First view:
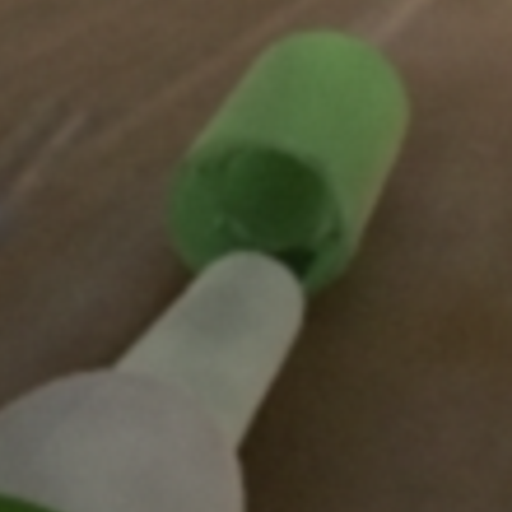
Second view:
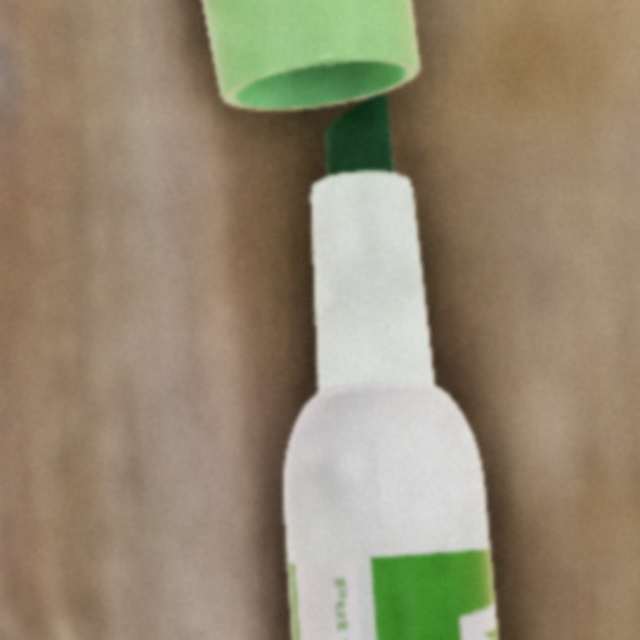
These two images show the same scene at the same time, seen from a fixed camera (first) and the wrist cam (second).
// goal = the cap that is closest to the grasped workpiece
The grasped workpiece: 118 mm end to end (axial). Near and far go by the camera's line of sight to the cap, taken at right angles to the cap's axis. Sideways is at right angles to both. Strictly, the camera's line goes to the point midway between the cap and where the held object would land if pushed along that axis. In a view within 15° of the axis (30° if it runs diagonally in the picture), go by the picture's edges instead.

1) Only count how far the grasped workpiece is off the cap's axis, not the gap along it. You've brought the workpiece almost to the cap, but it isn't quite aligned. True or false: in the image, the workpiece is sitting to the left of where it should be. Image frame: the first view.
False
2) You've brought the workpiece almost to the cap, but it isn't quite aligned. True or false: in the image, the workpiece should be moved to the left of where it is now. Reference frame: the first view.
True
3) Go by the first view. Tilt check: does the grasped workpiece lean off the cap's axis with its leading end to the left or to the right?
Right
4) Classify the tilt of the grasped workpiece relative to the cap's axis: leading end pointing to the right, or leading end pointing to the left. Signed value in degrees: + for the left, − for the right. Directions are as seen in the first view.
-5
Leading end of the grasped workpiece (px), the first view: (297, 253)
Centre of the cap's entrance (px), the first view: (259, 222)
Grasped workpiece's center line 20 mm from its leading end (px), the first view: (187, 412)
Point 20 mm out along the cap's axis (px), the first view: (166, 380)
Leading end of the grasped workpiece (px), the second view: (366, 95)
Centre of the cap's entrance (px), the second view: (321, 85)
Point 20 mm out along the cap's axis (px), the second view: (363, 341)
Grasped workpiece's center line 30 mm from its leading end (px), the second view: (394, 475)
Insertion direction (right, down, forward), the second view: [-0.16, -0.98, -0.08]
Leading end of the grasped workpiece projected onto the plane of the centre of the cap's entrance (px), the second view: (364, 84)
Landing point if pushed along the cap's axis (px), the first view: (299, 247)
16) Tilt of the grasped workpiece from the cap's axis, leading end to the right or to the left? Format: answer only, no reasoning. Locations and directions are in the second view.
Right
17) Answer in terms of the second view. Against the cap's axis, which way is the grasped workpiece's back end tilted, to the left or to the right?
Left
